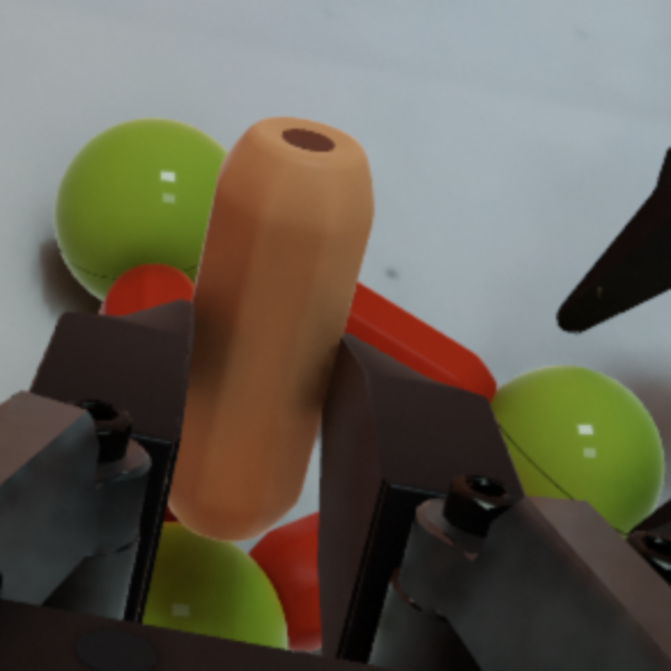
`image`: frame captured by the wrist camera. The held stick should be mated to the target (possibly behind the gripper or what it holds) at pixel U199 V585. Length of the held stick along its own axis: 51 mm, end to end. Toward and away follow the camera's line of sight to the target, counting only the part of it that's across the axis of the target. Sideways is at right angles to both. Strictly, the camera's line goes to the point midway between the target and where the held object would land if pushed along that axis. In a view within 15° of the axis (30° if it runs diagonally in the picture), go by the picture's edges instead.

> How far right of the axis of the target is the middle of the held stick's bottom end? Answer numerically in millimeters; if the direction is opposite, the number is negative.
-2.1
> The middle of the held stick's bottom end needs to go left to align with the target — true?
No
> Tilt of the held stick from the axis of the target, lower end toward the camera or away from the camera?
Toward
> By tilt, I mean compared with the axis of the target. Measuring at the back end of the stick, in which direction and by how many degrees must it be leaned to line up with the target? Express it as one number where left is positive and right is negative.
-13.2°
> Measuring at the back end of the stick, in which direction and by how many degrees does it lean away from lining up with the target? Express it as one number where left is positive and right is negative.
+13.2°
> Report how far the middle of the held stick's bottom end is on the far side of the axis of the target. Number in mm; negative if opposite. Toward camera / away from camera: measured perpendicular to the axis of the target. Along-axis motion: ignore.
1.5
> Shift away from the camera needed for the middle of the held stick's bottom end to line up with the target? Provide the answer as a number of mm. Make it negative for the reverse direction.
-1.5
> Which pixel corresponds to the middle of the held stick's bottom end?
[220, 512]
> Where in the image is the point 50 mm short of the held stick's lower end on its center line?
[307, 144]
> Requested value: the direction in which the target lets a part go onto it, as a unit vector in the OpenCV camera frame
[-0.35, 0.64, 0.69]
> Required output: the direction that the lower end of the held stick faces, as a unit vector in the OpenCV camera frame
[-0.22, 0.87, 0.44]
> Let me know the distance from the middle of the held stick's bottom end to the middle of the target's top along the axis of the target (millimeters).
13.7 mm
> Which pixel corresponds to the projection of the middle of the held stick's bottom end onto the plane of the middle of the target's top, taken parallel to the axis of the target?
[189, 568]
